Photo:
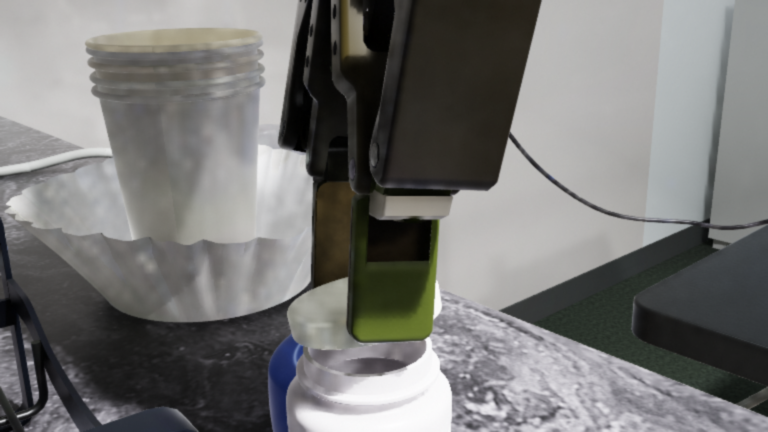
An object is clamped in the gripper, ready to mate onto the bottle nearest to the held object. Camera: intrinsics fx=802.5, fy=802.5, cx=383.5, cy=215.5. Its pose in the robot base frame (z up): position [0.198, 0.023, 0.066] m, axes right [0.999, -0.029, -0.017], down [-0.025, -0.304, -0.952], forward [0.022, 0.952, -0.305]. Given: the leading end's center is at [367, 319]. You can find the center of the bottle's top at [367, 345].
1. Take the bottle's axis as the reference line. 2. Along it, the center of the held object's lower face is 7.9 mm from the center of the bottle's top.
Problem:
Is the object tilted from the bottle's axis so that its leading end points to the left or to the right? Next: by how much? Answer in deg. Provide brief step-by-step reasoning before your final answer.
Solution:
Leading end at [367, 319]
10 mm back along its center line: [360, 286]
If it were straight, that would be at [366, 286]
The difference has a component of 6.0 px to the left
At about 3.55 px/mm, that's 6.0 / 3.55 = 1.7 mm
Its rear end leans asin(1.7 / 10) = 10° that way, so its leading end points to the right
Answer: Right, 10°
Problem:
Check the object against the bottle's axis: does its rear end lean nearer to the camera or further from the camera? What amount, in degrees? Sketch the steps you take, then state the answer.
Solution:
Leading end at [367, 319]
10 mm back along its center line: [360, 286]
If it were straight, that would be at [366, 286]
The difference has a component of 1.4 px further from the camera
At about 1.38 px/mm, that's 1.4 / 1.38 = 1.0 mm
Its rear end leans asin(1.0 / 10) = 6° that way, so its leading end points nearer to the camera
Answer: Further, 6°
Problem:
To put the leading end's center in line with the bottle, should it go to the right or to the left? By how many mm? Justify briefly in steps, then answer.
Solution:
Leading end at [367, 319], bottle at [367, 345]
Gap along the axis ≈ 7.9 mm
Pushed straight on, it lands at [367, 344]
Its miss has a component of 0.2 px to the right
Scale that way ≈ 3.48 px/mm
Offset = 0.2 / 3.48 = 0.1 mm
Answer: Left, 0.1 mm
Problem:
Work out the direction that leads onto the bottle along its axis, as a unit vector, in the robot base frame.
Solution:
[0.00, 0.00, -1.00]
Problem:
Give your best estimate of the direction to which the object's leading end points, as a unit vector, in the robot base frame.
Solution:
[0.17, -0.10, -0.98]
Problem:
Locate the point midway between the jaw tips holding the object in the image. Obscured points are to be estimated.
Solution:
[364, 320]
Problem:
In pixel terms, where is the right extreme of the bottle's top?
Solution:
[432, 343]
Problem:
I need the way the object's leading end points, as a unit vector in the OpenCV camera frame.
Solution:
[0.19, 0.96, 0.20]
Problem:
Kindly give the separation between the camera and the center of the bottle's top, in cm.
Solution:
23.4 cm
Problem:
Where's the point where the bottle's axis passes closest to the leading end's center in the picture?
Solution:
[366, 320]
